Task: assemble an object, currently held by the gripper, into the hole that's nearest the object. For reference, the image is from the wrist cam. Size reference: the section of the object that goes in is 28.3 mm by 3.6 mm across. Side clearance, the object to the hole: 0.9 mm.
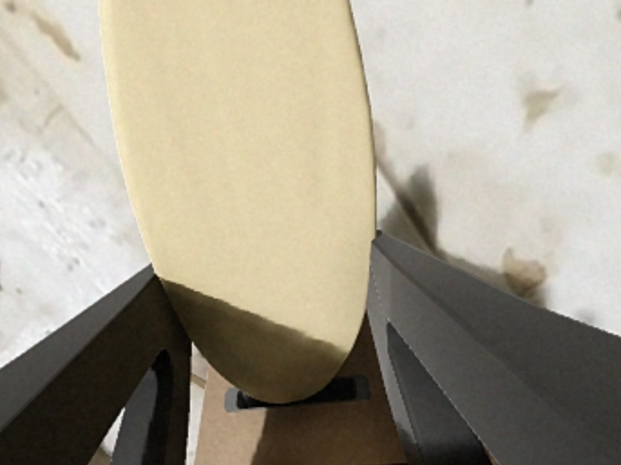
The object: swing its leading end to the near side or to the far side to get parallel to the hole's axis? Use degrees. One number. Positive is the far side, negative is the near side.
-7
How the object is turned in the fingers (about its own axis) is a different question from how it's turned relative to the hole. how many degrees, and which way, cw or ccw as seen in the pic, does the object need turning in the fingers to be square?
5° cw
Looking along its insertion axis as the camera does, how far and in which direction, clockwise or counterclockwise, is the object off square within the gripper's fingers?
It's 5° counterclockwise off square in the fingers.
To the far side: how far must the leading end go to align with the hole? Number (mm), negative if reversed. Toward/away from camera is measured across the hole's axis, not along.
3.4
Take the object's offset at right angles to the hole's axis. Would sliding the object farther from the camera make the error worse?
No
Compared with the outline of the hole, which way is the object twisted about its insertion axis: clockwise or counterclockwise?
It's twisted counterclockwise.
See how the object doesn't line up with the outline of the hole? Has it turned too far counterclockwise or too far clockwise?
counterclockwise
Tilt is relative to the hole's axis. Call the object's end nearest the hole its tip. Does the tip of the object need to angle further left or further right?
Further right
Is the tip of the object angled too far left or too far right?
Too far left
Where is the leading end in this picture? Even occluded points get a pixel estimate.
(292, 394)
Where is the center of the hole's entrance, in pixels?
(295, 393)
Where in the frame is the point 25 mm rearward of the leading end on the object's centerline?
(282, 338)
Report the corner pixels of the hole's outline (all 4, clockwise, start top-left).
(237, 389), (355, 377), (358, 398), (235, 409)
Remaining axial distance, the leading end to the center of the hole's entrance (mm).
6.0 mm
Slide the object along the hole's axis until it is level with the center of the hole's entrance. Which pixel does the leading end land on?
(296, 407)
